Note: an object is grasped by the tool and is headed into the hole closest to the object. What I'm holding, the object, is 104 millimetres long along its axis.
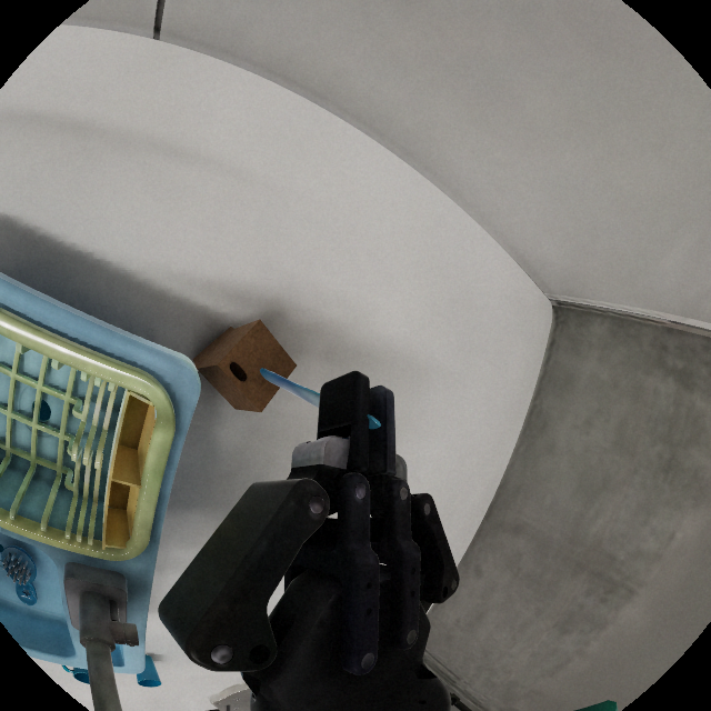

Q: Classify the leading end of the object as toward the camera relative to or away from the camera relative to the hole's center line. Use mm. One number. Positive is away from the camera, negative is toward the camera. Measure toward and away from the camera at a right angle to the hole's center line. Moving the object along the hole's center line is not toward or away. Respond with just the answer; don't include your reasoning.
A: 6.8
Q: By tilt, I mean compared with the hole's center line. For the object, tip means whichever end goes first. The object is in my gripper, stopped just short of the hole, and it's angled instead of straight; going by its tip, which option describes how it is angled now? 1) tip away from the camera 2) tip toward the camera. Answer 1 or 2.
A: 1
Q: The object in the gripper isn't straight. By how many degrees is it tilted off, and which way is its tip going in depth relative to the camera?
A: 7°, tip away from the camera
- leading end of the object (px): [262, 372]
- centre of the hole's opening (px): [238, 372]
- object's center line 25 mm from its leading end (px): [280, 381]
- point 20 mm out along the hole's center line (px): [252, 370]
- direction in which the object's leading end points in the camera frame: [-0.66, -0.15, 0.74]
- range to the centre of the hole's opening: 21.1 cm
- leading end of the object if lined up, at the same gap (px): [252, 370]
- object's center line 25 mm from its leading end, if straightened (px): [284, 370]
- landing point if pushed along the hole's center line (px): [247, 374]
